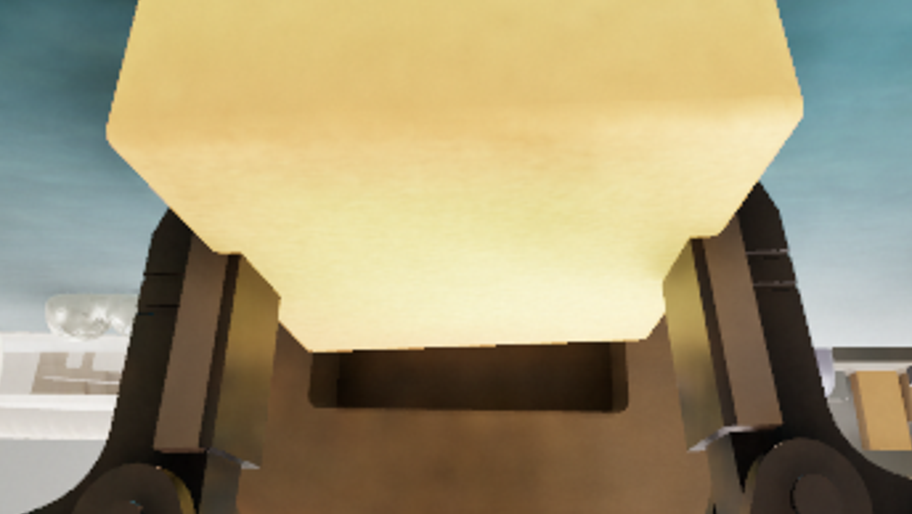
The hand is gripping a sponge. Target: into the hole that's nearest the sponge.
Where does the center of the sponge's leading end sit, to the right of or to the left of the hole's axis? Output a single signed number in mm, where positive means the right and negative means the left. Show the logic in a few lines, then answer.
Leading end at [476, 293], hole at [468, 350]
Gap along the axis ≈ 30.1 mm
Pushed straight in, it lands at [481, 313]
Its miss has a component of 12.6 px to the right
Scale that way ≈ 4.3 px/mm
Offset = 12.6 / 4.3 = 2.9 mm
Answer: 2.9
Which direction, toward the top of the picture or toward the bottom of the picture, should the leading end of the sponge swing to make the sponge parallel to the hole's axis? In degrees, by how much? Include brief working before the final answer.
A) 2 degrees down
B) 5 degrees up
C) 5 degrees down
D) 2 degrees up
Leading end at [476, 293]
50 mm back along its center line: [461, 208]
If it were straight, that would be at [462, 240]
The difference has a component of 31.8 px toward the top of the picture
At about 6.8 px/mm, that's 31.8 / 6.8 = 4.7 mm
Its back end leans asin(4.7 / 50) = 5° that way, so its leading end points toward the bottom of the picture
Answer: B
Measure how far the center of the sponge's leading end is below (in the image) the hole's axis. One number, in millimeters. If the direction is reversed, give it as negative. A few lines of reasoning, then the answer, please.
Leading end at [476, 293], hole at [468, 350]
Gap along the axis ≈ 30.1 mm
Pushed straight in, it lands at [481, 313]
Its miss has a component of 36.4 px toward the top of the picture
Scale that way ≈ 4.61 px/mm
Offset = 36.4 / 4.61 = 7.9 mm
Answer: -7.9
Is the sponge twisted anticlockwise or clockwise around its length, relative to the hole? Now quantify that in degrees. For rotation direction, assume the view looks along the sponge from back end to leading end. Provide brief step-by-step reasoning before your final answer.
Across its leading end, its midline runs from [310, 299] to [642, 287]
Matched to the hole, that would run from [311, 292] to [643, 295]
So it's rolled about 3° anticlockwise
Answer: 3 degrees anticlockwise
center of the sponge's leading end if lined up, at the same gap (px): [461, 335]
